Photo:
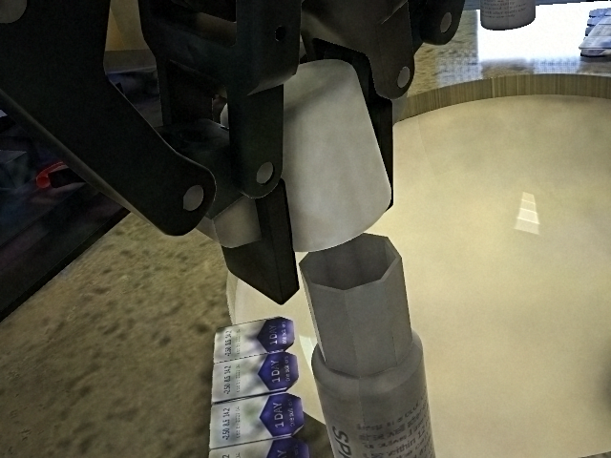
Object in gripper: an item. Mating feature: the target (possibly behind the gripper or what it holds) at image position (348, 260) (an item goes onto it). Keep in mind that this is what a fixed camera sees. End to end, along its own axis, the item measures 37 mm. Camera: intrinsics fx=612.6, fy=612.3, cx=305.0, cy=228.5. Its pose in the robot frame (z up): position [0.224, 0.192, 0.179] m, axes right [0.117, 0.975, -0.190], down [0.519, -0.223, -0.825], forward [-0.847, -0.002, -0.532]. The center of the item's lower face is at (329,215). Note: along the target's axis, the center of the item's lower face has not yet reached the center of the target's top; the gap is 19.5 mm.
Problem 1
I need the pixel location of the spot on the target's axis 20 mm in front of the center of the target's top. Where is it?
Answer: (337,201)

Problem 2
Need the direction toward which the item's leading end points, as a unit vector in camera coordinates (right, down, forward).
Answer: [0.32, 0.81, 0.49]

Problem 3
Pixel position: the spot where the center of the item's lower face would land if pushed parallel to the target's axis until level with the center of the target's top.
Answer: (340,273)

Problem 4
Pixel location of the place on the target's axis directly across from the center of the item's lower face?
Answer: (337,203)

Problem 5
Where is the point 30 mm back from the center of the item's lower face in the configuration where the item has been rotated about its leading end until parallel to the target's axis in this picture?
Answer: (307,110)

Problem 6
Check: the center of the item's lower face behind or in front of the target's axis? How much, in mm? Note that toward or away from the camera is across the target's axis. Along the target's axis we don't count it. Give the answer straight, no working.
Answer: In front, 5.3 mm

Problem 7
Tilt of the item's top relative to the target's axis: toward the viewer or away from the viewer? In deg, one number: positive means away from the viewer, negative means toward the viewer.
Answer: 2

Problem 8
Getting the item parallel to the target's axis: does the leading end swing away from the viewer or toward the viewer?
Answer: Away

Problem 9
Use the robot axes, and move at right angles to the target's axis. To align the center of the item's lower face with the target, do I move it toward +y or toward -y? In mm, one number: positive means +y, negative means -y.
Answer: 3.3

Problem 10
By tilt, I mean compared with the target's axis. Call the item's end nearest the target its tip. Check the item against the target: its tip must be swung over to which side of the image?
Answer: Left

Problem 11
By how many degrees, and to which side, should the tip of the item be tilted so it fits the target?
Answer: 8° to the left

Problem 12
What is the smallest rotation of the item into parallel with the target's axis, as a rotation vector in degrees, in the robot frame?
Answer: [-8, 2, 0]

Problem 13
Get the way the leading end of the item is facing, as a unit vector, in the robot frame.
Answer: [0.04, 0.13, -0.99]
